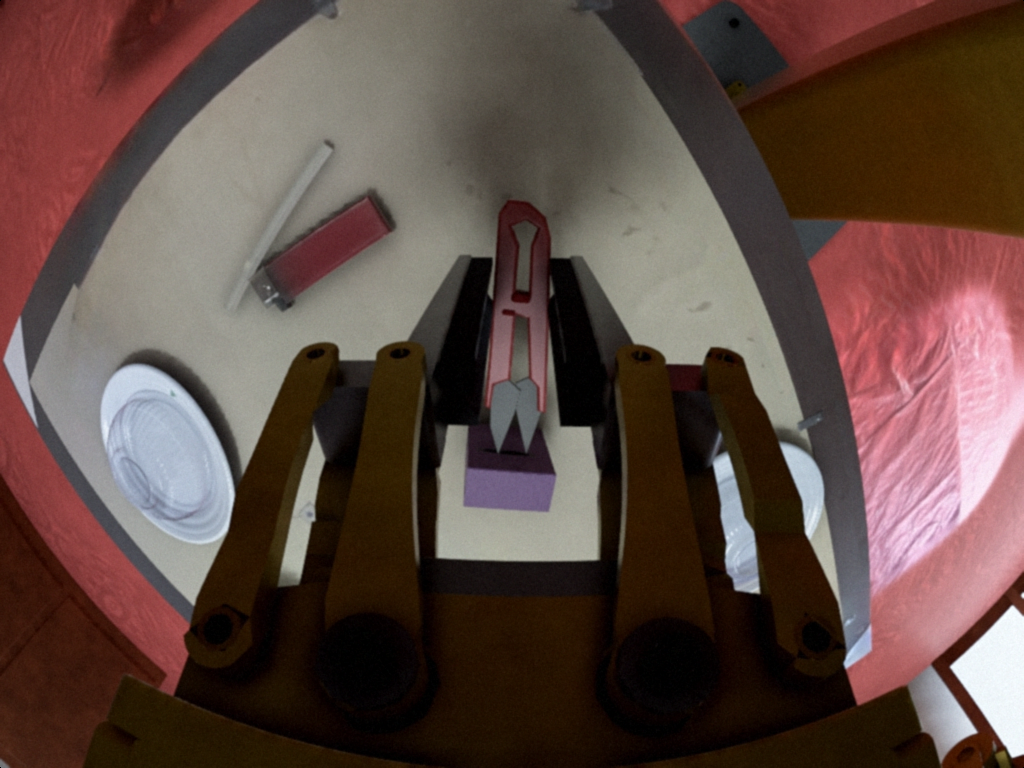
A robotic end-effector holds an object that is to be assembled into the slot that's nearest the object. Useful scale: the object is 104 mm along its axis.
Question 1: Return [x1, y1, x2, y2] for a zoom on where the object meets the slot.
[380, 310, 620, 550]
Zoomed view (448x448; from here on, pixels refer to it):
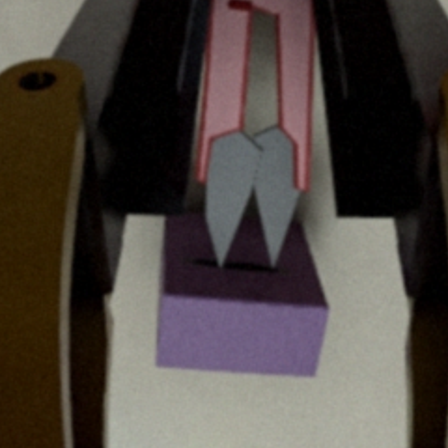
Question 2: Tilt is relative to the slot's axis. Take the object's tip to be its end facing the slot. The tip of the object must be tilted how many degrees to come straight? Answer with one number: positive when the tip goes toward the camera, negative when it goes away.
+9°
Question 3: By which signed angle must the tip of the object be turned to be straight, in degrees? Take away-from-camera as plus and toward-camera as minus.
-9°
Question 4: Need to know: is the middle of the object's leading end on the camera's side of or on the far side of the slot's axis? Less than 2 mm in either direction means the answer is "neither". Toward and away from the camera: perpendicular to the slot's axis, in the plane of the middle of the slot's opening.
Camera's side
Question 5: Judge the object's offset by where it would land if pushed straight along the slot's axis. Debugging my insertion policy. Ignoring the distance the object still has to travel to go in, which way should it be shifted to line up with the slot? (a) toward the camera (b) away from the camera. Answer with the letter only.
b
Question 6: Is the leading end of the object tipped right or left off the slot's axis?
Right
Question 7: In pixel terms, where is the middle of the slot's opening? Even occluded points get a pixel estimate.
(236, 266)
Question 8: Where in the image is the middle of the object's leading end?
(246, 268)
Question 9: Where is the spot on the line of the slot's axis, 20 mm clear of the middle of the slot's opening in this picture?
(247, 191)
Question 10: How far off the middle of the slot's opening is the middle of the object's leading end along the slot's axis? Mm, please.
4.5 mm
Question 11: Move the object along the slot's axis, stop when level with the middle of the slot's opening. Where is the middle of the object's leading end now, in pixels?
(243, 285)
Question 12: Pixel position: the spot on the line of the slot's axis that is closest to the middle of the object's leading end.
(238, 249)
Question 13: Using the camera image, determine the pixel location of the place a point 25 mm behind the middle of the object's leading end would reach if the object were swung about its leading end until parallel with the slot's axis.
(261, 168)
